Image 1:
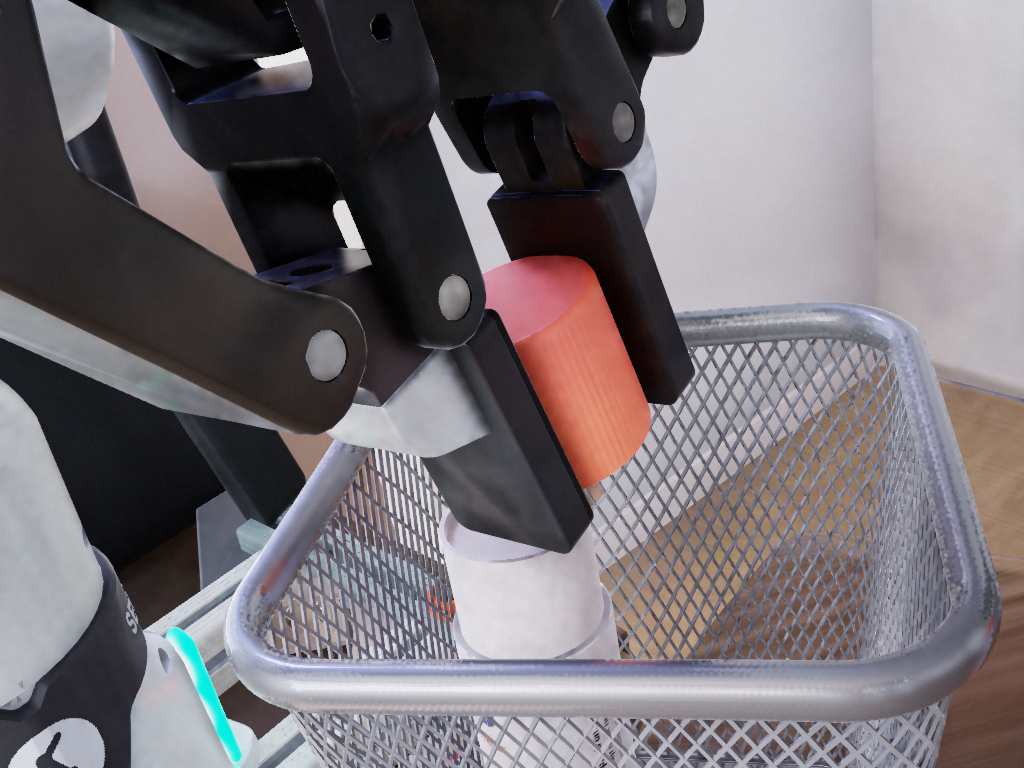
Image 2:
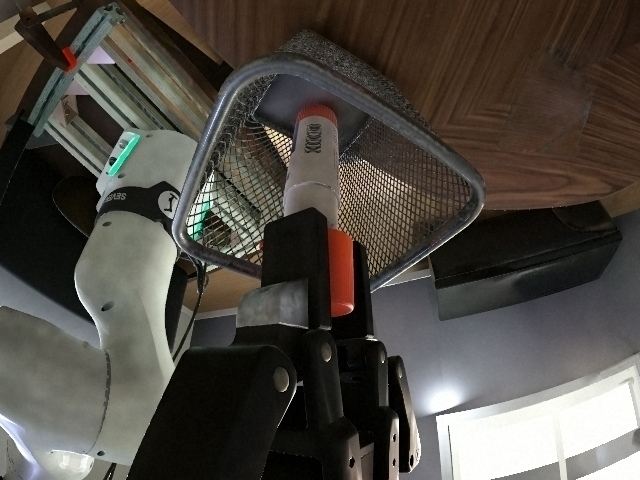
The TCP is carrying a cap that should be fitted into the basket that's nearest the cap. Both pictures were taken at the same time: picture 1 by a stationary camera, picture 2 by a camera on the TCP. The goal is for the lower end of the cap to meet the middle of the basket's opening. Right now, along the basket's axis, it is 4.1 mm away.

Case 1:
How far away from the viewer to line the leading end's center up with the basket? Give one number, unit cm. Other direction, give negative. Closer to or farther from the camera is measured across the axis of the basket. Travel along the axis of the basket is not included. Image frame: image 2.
-0.6
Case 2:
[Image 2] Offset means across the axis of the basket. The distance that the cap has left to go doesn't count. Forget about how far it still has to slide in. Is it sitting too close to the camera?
No
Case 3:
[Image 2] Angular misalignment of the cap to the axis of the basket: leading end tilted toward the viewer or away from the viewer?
toward
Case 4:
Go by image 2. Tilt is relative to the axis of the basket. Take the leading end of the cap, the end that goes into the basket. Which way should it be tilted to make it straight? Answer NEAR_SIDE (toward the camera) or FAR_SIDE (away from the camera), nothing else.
FAR_SIDE
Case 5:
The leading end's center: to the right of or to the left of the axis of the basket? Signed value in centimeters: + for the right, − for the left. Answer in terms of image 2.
0.0
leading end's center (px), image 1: [566, 440]
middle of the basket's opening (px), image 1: [608, 451]
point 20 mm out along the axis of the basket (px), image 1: [591, 336]
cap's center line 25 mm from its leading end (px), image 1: [505, 304]
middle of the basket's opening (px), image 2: [317, 223]
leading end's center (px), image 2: [316, 243]
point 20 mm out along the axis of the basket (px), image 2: [317, 270]
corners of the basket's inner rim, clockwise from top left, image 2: [252, 54], [488, 197], [347, 302], [175, 248]
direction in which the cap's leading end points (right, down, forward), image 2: [0.01, -0.90, 0.44]
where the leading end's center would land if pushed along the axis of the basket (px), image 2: [316, 234]
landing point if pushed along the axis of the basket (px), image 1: [570, 463]
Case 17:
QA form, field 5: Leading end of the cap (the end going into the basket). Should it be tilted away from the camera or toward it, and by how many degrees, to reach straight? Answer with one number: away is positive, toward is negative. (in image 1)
-4°
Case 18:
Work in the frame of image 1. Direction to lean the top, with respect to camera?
Away from the camera.
